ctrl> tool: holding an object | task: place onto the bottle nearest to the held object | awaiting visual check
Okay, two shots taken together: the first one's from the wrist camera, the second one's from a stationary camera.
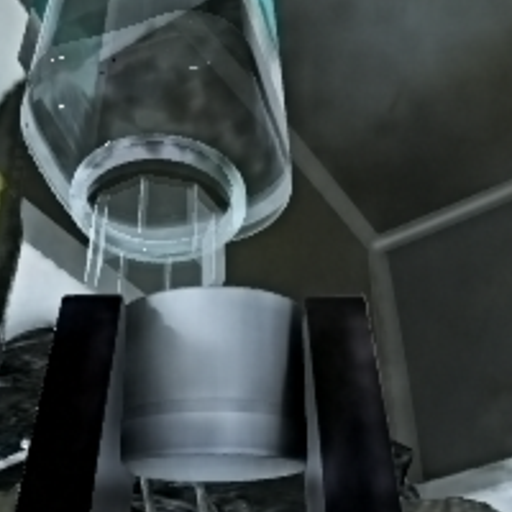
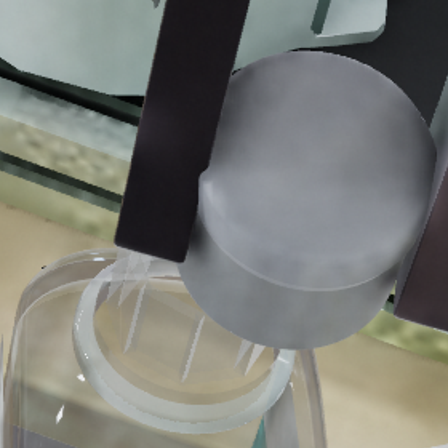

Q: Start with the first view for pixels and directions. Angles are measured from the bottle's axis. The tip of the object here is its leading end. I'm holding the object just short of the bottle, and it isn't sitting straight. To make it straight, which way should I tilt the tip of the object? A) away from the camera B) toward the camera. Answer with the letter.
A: A

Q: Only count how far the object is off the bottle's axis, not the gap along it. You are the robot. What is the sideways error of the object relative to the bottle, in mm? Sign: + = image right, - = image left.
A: +7 mm
